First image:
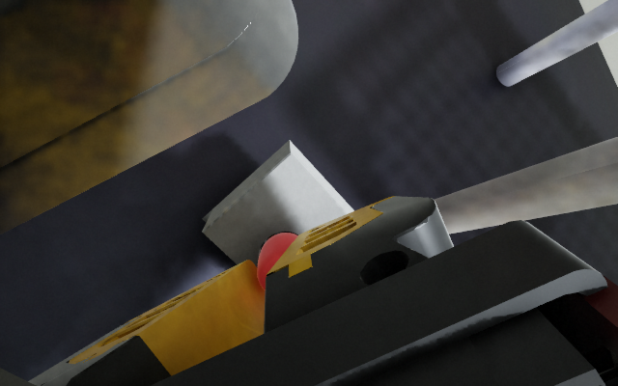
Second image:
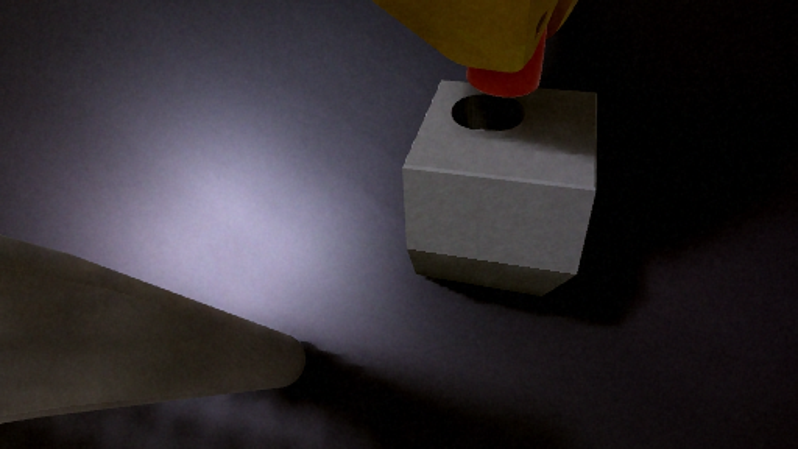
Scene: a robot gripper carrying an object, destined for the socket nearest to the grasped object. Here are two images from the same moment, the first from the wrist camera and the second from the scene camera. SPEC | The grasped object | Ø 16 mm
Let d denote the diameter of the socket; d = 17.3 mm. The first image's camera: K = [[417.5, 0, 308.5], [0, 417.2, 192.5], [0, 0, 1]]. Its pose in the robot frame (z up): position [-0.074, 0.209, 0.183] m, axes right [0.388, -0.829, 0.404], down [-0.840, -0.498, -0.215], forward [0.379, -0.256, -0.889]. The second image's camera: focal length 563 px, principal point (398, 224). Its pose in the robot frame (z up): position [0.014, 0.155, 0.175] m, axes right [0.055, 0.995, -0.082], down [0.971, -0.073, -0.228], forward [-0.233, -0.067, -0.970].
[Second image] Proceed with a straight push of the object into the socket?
Not yet. Tilt the object's back end 4° to the left, pivoting on its leading end. Shift the object 3 mm to the left and 4 mm away from the viewer. Then push it straight in.
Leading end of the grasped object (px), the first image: (286, 256)
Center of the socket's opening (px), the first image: (285, 255)
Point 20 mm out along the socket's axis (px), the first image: (285, 285)
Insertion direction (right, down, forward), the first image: [-0.06, -0.29, 0.96]
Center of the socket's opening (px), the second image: (487, 111)
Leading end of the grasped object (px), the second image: (502, 80)
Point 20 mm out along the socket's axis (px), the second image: (493, 29)
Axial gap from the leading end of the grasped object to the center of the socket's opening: 10 mm
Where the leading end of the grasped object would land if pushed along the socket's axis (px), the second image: (499, 120)
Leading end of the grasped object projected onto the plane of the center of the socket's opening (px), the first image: (286, 243)
